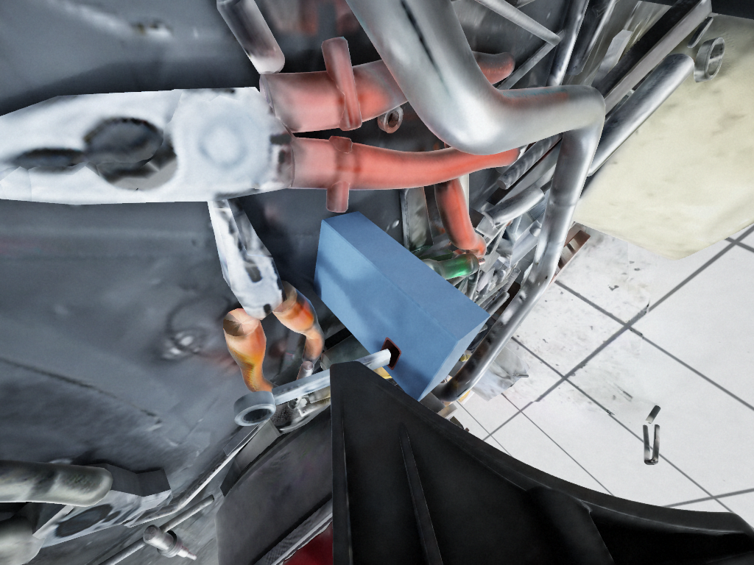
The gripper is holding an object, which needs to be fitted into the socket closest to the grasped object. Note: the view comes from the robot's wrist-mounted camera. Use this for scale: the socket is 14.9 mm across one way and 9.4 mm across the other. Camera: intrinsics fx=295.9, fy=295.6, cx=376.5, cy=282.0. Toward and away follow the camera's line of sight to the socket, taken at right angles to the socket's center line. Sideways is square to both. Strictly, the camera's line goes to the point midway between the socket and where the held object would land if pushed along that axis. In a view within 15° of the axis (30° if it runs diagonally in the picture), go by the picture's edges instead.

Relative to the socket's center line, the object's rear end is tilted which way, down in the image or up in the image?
up
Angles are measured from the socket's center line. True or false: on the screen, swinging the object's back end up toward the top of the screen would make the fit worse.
True
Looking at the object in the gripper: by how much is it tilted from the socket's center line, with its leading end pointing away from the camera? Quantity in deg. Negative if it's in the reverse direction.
-16
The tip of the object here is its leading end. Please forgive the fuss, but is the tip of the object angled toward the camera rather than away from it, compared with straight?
Yes
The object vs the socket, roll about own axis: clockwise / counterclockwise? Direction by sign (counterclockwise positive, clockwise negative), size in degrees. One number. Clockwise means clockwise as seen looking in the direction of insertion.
3
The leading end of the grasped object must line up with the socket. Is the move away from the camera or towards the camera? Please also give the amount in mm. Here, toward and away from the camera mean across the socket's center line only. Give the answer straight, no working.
away, 7.9 mm
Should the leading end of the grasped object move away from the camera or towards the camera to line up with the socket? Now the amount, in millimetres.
away, 7.9 mm
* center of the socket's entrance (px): [389, 353]
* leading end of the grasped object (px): [388, 356]
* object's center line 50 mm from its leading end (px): [275, 396]
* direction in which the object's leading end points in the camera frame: [0.91, -0.24, 0.33]
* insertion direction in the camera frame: [0.72, -0.32, 0.62]
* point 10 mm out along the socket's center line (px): [375, 363]
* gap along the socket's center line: 6.7 mm
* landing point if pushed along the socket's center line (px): [398, 349]
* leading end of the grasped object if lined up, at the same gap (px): [379, 360]
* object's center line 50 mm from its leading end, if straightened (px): [289, 423]
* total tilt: 20°
